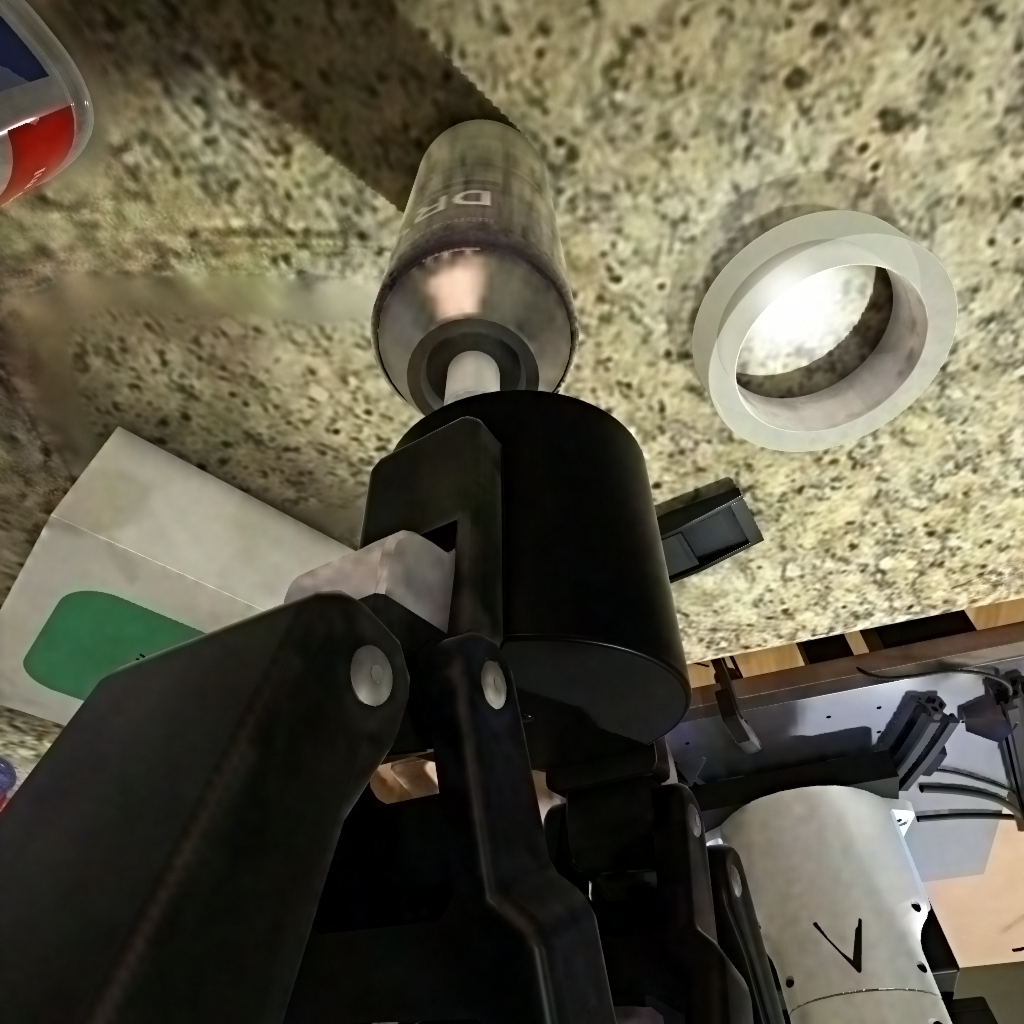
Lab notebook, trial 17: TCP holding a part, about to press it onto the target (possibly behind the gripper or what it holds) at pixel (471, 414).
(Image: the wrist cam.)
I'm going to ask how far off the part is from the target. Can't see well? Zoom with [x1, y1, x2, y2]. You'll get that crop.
[320, 290, 730, 700]
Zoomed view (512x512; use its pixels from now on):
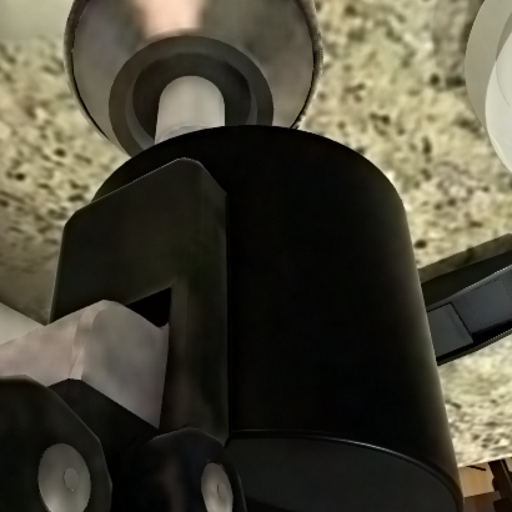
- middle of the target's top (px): (189, 155)
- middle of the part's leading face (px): (245, 248)
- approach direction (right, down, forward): [-0.02, -0.66, 0.75]
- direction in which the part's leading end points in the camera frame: [-0.03, -0.78, 0.63]
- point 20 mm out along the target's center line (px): (185, 227)
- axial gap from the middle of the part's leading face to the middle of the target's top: 16.6 mm
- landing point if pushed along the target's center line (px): (243, 187)
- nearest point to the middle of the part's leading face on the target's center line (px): (186, 214)
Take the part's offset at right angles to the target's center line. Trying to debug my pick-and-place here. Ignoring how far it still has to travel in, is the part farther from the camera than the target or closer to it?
Farther
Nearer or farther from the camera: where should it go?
nearer
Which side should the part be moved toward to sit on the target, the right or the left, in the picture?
left
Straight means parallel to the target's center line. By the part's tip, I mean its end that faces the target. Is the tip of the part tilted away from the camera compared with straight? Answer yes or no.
no
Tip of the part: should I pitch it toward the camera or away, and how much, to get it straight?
Away, 10°
